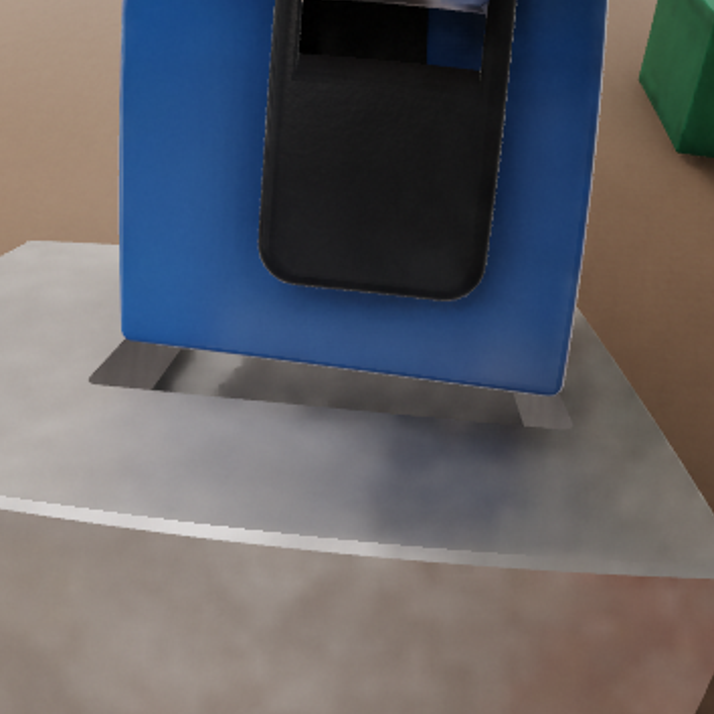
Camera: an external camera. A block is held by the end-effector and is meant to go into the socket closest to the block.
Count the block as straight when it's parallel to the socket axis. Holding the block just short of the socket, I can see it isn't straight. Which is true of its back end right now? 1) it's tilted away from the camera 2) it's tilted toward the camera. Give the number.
1
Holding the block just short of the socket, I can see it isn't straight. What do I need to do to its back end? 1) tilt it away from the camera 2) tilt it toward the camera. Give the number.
2
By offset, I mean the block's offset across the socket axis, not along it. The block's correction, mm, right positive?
-3.3 mm
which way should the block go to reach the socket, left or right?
left
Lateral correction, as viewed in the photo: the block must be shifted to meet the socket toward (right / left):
Left
